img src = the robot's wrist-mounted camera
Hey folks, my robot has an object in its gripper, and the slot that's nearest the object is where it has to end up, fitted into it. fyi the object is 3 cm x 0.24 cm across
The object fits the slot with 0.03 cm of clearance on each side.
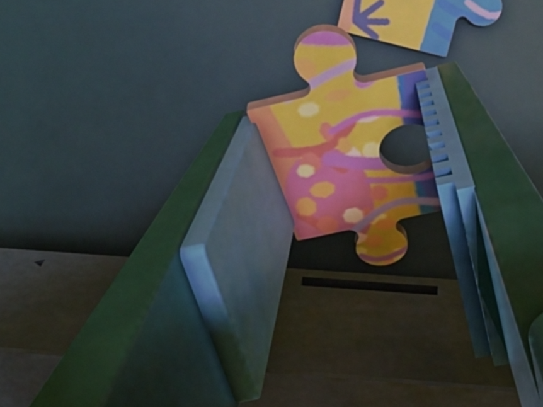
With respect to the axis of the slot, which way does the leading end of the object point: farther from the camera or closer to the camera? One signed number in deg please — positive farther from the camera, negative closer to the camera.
8
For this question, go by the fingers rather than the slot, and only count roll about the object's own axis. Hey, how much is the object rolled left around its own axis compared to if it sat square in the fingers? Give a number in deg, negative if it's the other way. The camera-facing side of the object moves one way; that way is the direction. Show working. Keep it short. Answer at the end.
Across its leading end, its midline runs from (368, 264) to (404, 256)
Square in the fingers, that would run from (368, 264) to (404, 257)
So it's rolled about 0°
Answer: 0
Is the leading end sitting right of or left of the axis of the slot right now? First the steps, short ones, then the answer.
Leading end at (386, 260), slot at (369, 285)
Gap along the axis ≈ 18.2 mm
Pushed straight in, it lands at (382, 331)
Its miss has a component of 15.7 px right
Scale that way ≈ 4.66 px/mm
Offset = 15.7 / 4.66 = 3.4 mm
Answer: Right
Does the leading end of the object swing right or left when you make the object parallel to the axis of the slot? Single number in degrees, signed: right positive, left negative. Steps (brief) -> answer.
Leading end at (386, 260)
50 mm back along its center line: (319, 35)
If it were straight, that would be at (401, 13)
The difference has a component of 79.4 px left
At about 6.31 px/mm, that's 79.4 / 6.31 = 12.6 mm
Its back end leans asin(12.6 / 50) = 15° that way, so its leading end points right
Answer: -15
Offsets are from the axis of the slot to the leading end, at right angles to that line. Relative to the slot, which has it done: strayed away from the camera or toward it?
toward
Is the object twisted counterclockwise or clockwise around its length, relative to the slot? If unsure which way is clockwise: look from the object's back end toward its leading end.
Counterclockwise
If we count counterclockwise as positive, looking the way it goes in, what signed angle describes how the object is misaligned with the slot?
6°
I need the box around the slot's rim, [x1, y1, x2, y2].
[300, 276, 438, 295]
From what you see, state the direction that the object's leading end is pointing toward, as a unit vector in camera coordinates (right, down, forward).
[0.24, 0.80, 0.55]
